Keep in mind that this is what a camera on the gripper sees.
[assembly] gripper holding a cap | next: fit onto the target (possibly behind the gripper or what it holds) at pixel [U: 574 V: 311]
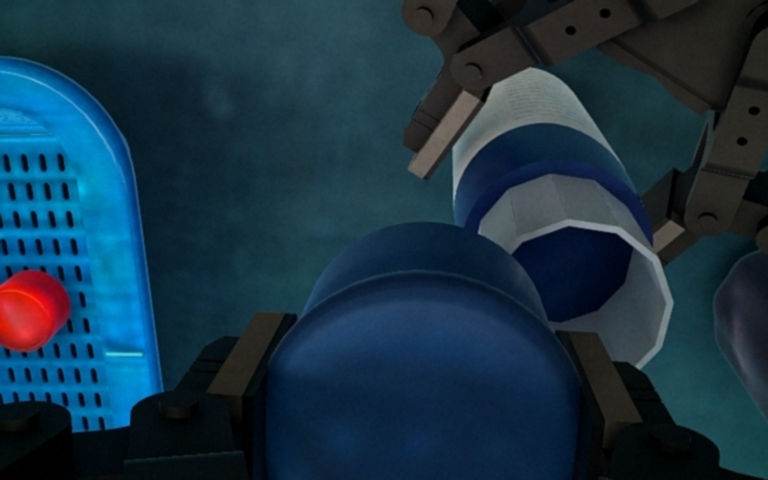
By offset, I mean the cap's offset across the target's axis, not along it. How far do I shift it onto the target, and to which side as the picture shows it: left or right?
29.3 mm to the right

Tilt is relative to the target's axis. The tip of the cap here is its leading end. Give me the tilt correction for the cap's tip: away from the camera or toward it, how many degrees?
Toward the camera, 2°

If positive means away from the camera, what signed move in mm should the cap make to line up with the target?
+6.4 mm

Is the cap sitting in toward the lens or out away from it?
in

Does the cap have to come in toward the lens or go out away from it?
out
